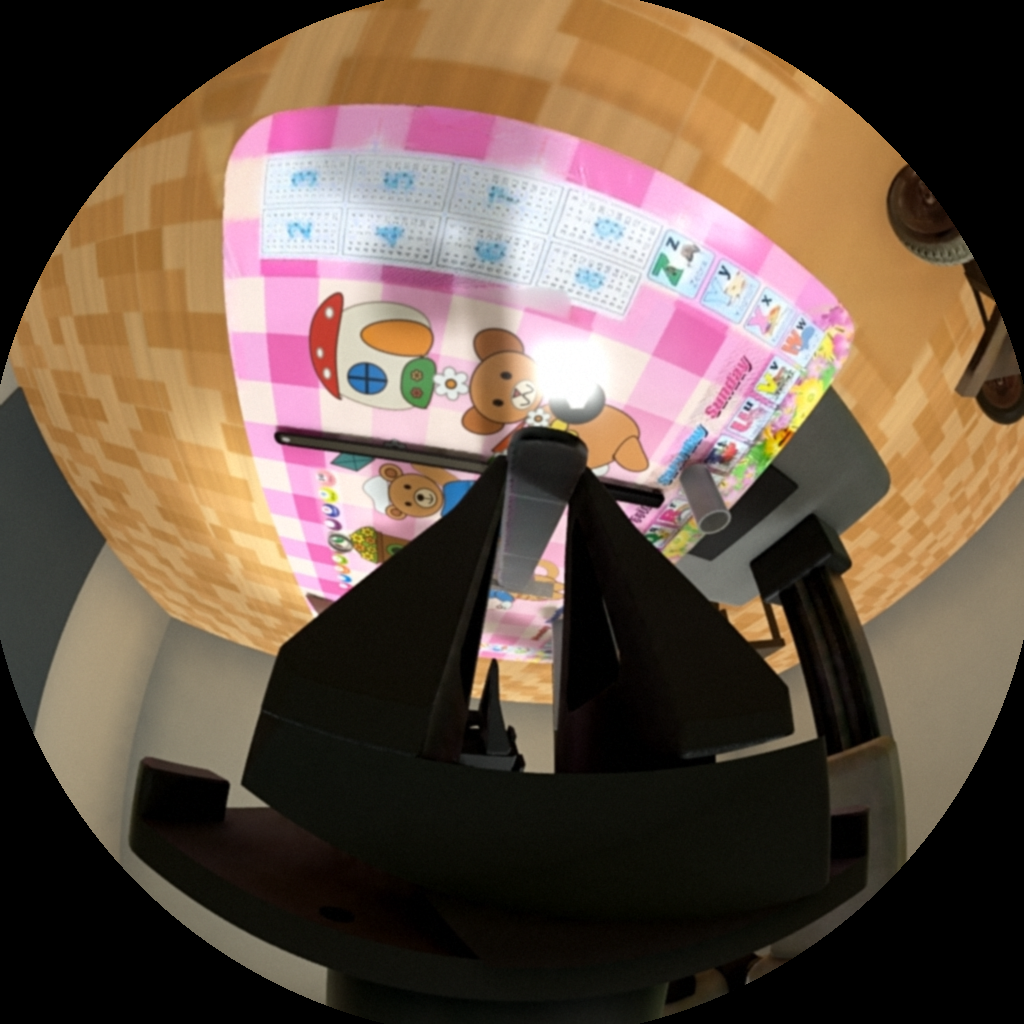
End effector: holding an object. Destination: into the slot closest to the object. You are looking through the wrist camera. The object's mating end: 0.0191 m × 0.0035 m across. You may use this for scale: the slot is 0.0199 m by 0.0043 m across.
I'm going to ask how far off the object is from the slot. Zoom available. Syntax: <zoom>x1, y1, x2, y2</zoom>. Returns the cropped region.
<zoom>470, 530, 570, 630</zoom>
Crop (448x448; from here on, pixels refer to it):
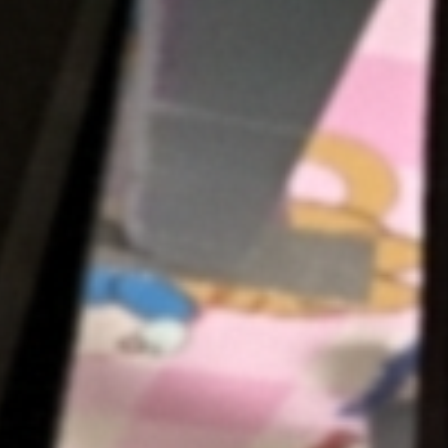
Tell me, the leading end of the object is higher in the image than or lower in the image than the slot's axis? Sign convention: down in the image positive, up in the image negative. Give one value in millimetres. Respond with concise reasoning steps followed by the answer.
Leading end at [185, 250], slot at [155, 241]
Gap along the axis ≈ 1.7 mm
Pushed straight in, it lands at [182, 250]
Its miss has a component of 8.6 px down in the image
Scale that way ≈ 6.41 px/mm
Offset = 8.6 / 6.41 = 1.3 mm
Answer: 1.3
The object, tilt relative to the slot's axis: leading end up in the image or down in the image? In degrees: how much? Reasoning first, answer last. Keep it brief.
Leading end at [185, 250]
50 mm back along its center line: [205, 177]
If it were straight, that would be at [271, 255]
The difference has a component of 78.4 px up in the image
At about 7.98 px/mm, that's 78.4 / 7.98 = 9.8 mm
Its rear end leans asin(9.8 / 50) = 11° that way, so its leading end points down in the image
Answer: 11° down
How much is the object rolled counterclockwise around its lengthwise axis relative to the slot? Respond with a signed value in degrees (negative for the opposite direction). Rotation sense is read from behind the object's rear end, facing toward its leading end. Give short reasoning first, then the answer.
Across its leading end, its midline runs from [147, 242] to [222, 258]
Matched to the slot, that would run from [146, 245] to [223, 255]
So it's rolled about 4° clockwise
Answer: -4
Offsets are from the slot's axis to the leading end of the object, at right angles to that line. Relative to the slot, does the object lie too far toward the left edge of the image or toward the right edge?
It lies too far toward the right edge.
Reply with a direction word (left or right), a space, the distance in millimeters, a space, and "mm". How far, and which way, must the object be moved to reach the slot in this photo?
left 4.2 mm
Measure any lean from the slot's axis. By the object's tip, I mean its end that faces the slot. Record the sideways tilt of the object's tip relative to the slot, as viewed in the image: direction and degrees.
Right, 9°
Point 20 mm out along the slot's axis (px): [183, 242]
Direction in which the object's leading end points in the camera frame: [-0.05, 0.38, 0.92]
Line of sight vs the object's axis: 11°
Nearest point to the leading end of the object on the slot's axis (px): [158, 241]
